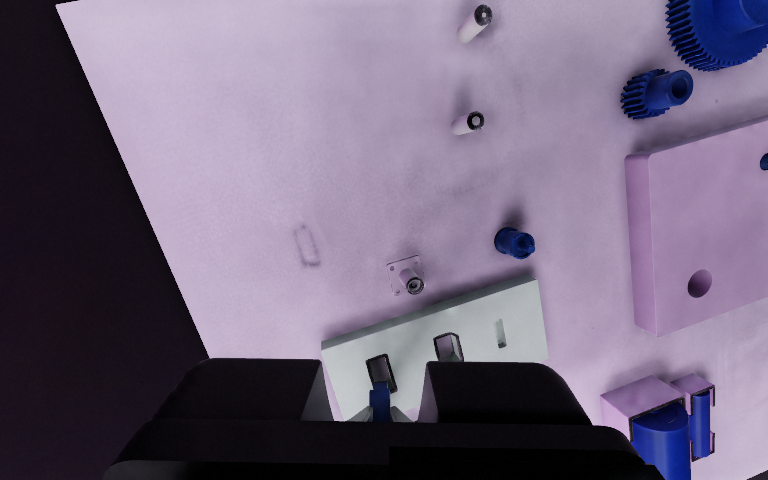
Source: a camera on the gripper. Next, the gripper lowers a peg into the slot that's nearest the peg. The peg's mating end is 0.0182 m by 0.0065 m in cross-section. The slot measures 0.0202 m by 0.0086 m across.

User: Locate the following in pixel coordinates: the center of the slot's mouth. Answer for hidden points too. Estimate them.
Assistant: [381, 376]

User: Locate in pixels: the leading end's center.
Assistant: [382, 398]

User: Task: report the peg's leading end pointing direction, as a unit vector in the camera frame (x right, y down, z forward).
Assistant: [0.02, -0.12, 0.99]

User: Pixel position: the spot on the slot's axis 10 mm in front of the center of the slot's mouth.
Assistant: [385, 388]

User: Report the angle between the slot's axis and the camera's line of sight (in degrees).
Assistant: 36 degrees

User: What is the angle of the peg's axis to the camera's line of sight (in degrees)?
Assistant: 33 degrees

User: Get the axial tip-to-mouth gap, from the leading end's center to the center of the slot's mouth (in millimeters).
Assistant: 5.1 mm

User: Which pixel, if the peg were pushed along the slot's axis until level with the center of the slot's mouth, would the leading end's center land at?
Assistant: [380, 391]

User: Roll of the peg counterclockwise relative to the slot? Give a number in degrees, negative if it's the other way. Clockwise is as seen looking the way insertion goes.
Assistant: -9

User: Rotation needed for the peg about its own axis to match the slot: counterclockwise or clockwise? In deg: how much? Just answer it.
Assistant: counterclockwise, 9 degrees

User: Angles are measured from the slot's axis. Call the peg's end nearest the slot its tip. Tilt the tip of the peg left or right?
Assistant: Left

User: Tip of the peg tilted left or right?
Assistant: Right

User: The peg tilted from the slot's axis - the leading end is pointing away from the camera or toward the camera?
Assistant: away

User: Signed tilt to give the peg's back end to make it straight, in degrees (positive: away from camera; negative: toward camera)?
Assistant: +8°

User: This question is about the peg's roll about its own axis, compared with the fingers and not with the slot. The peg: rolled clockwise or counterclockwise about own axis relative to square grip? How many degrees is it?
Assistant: counterclockwise, 7 degrees

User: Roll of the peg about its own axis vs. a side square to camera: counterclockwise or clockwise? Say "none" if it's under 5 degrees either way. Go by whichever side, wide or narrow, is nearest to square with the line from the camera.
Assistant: counterclockwise

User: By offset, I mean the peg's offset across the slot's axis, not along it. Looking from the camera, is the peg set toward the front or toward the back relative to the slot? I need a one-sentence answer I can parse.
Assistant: It is set toward the back.

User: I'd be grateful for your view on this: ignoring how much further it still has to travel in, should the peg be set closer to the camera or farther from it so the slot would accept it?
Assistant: closer

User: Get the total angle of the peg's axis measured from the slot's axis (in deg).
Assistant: 13 degrees
